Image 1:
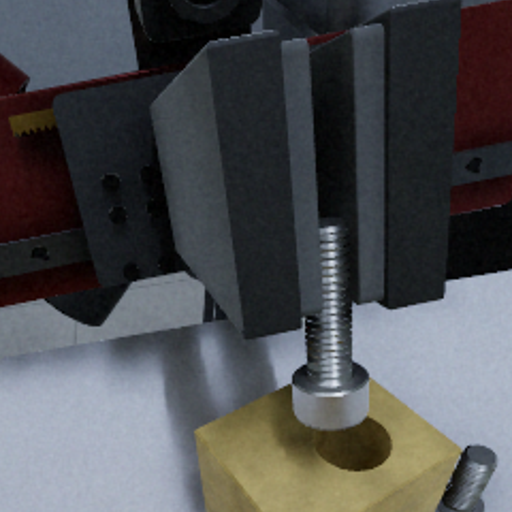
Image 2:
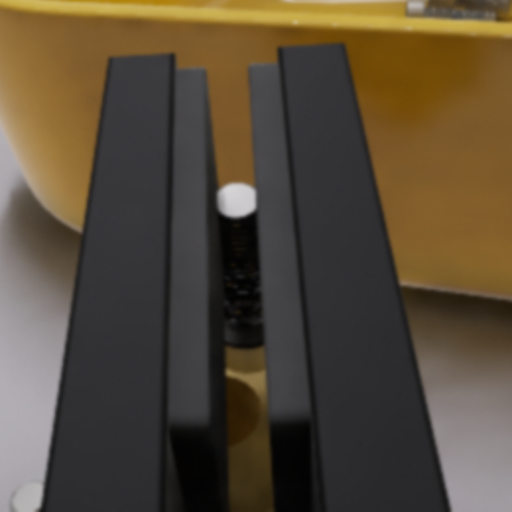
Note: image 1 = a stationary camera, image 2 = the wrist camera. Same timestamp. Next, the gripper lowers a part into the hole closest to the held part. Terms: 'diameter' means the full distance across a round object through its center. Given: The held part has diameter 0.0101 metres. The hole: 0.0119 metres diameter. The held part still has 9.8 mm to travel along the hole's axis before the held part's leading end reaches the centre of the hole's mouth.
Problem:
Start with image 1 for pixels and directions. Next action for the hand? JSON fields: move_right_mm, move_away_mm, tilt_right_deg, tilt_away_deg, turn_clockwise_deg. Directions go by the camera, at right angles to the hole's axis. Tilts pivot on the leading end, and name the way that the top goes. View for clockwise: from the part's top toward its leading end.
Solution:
{"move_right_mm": 3.6, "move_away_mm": 3.9, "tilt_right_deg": 8, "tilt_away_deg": -12, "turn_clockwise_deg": 0}
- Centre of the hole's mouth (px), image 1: (351, 440)
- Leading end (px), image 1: (330, 412)
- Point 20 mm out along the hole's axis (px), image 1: (371, 340)
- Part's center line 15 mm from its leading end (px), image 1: (328, 312)
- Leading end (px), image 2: (247, 338)
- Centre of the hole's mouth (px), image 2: (214, 411)
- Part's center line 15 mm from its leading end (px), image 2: (241, 263)
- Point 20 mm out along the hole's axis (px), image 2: (198, 285)
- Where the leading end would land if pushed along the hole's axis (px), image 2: (253, 397)
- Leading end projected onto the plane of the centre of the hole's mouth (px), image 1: (324, 455)
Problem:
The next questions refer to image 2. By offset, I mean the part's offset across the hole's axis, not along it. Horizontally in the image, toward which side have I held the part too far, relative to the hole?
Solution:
The right.
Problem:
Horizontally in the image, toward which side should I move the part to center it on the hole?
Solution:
The left.
